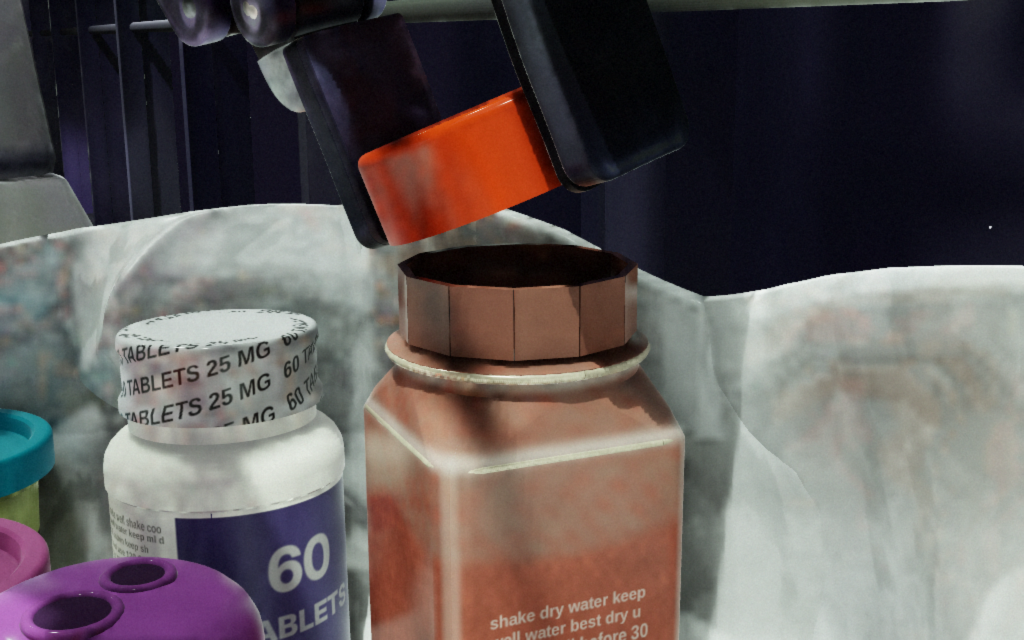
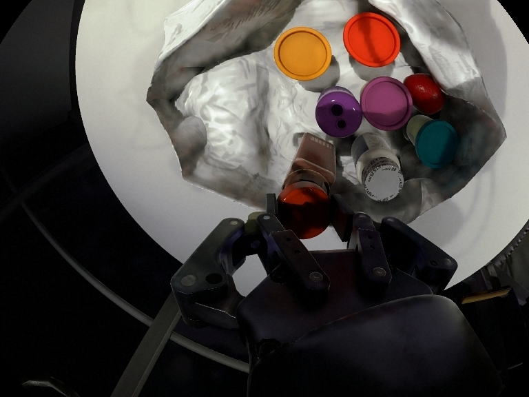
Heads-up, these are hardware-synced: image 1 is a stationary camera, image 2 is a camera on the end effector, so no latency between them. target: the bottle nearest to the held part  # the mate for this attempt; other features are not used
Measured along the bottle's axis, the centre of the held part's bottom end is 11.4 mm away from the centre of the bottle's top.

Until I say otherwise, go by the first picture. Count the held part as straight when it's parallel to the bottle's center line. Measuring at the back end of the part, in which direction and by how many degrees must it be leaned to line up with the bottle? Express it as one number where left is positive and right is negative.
-22°
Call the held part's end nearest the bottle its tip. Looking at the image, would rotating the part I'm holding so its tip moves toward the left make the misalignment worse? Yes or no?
No
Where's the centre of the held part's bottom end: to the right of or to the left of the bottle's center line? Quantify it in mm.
right, 0.3 mm
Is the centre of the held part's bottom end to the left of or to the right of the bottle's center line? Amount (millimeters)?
right, 0.3 mm
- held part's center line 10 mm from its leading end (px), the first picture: (494, 131)
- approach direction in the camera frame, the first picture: [0.01, 0.97, 0.23]
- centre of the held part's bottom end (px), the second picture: (302, 207)
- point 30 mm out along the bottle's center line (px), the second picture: (299, 222)
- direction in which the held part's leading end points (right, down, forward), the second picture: [0.00, -0.35, 0.94]
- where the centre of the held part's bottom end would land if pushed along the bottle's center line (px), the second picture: (304, 199)
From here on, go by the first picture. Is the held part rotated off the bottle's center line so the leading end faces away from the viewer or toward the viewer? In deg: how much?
toward, 1°
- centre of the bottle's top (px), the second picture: (304, 199)
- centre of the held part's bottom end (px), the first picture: (519, 190)
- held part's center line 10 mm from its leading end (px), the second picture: (304, 212)
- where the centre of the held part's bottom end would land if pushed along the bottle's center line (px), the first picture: (519, 262)
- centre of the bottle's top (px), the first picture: (517, 262)
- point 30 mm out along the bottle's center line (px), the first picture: (516, 69)
